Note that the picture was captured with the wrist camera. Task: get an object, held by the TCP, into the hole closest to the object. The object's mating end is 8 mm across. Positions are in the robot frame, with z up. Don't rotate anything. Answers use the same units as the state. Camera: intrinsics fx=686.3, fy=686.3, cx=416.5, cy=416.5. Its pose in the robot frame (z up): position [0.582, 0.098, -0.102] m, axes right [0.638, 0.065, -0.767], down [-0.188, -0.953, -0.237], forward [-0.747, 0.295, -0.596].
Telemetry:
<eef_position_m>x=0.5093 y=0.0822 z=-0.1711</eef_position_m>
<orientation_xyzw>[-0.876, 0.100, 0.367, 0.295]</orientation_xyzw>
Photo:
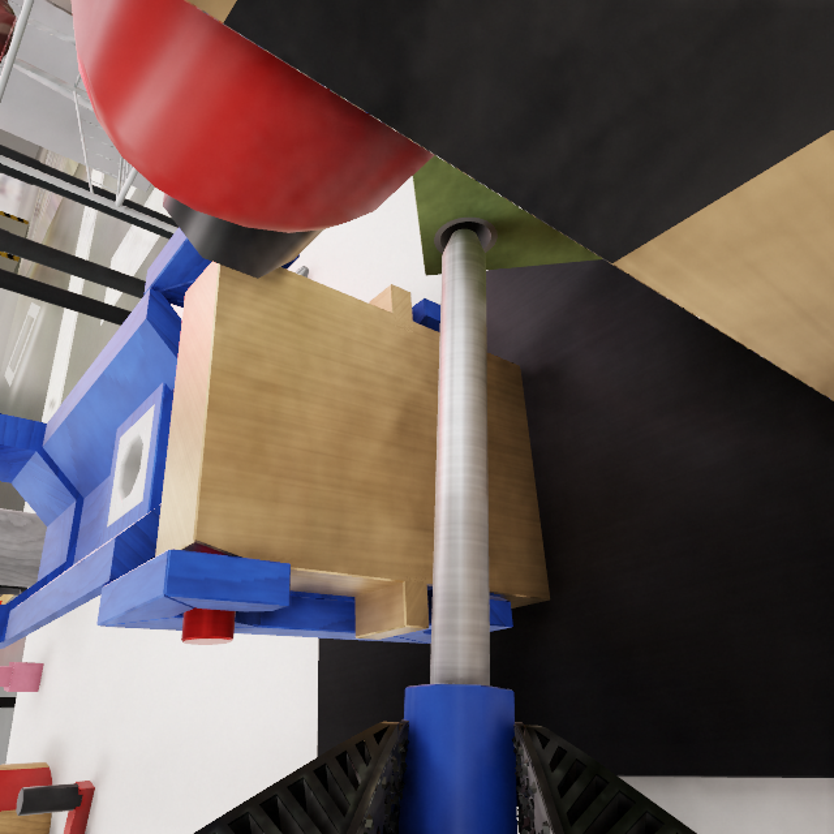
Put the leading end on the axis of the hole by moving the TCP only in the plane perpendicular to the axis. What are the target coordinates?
x=0.5069 y=0.0818 z=-0.1741
